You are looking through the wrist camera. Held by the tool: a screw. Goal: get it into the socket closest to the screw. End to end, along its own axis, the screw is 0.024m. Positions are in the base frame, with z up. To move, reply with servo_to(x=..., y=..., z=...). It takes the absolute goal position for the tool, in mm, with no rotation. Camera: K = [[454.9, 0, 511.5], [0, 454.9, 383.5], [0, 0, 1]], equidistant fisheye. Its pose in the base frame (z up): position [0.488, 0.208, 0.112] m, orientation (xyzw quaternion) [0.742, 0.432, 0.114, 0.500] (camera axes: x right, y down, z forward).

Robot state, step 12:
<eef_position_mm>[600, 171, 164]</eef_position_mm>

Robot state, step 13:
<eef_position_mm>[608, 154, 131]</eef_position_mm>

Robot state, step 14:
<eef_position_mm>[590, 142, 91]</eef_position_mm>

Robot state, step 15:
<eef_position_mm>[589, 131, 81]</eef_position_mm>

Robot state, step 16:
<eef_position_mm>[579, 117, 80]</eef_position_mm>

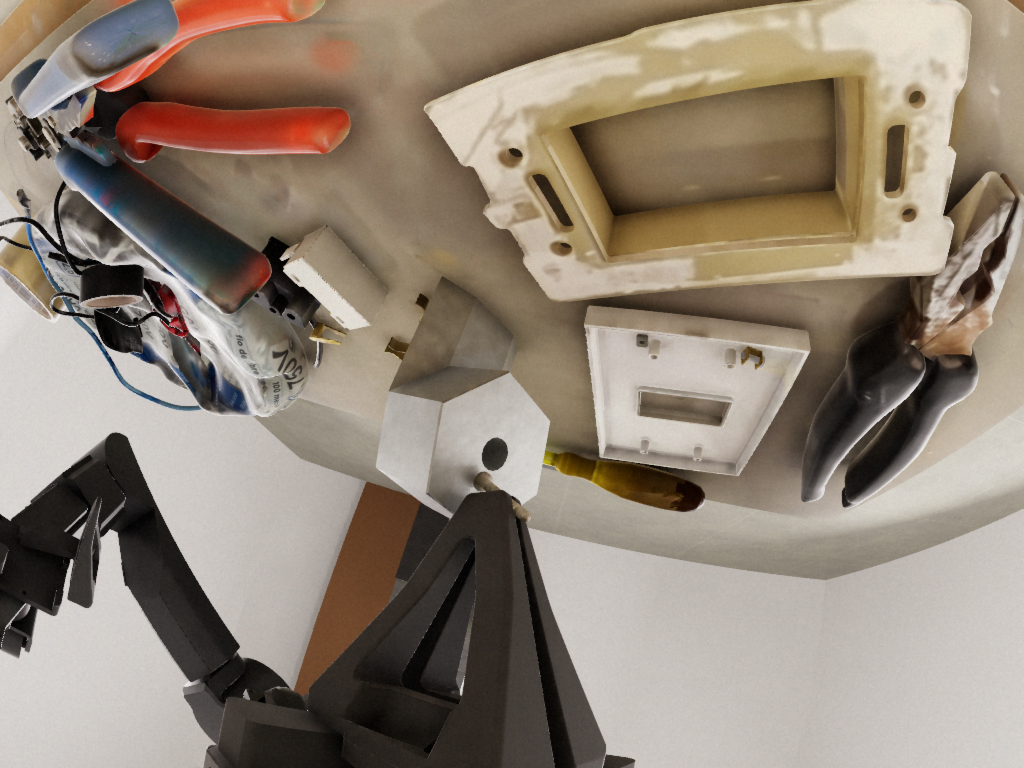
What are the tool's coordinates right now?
[579, 117, 80]
